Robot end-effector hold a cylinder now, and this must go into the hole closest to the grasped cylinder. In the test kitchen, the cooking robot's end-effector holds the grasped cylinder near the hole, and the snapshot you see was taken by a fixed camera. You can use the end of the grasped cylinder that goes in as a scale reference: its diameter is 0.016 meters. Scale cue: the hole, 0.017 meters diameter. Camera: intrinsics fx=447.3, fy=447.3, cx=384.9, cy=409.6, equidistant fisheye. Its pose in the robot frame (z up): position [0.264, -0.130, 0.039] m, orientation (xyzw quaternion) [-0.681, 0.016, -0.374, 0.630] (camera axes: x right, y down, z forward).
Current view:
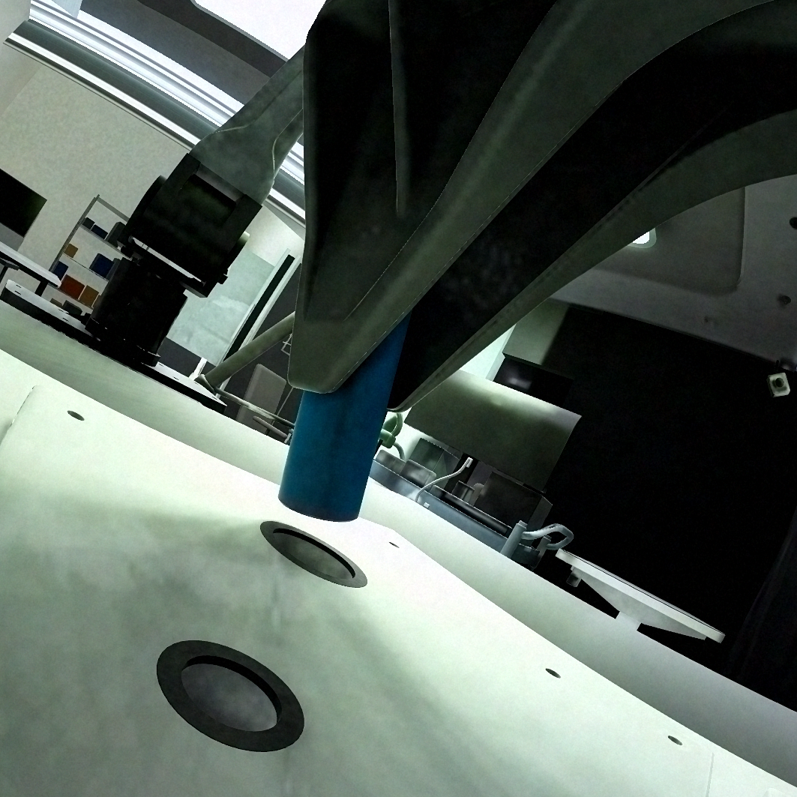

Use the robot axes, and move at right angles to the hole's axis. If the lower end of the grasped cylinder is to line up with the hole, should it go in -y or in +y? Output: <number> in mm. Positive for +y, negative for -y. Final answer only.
-6.2
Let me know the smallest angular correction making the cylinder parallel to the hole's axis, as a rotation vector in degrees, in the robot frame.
[5, 14, 0]
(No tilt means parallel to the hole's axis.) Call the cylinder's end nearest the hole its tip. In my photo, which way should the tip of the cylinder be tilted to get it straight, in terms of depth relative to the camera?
Toward the camera
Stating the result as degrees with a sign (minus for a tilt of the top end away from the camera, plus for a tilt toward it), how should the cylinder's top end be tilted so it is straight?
-4°
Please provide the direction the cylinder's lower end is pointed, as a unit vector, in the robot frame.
[0.24, -0.08, -0.97]
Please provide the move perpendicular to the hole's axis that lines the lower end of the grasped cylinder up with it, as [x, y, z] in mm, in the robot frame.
[0.4, -6.2, 0.0]
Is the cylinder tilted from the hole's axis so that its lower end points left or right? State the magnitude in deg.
14° right
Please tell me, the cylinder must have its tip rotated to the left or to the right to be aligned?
To the left.
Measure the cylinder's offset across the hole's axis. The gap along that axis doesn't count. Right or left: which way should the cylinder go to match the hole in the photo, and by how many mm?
Right, 3.6 mm
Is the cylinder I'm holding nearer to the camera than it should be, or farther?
It's farther than it should be.
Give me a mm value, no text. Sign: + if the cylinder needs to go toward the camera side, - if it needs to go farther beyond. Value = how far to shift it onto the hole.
5.0
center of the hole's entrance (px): [314, 552]
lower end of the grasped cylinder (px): [317, 508]
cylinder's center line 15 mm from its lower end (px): [336, 433]
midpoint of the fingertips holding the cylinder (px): [351, 400]
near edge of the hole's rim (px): [308, 565]
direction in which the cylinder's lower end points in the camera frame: [-0.26, 0.97, -0.01]
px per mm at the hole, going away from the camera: 1.5
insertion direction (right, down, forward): [-0.49, 0.87, -0.07]
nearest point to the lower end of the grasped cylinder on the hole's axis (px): [331, 522]
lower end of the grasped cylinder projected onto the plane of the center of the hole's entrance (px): [301, 537]
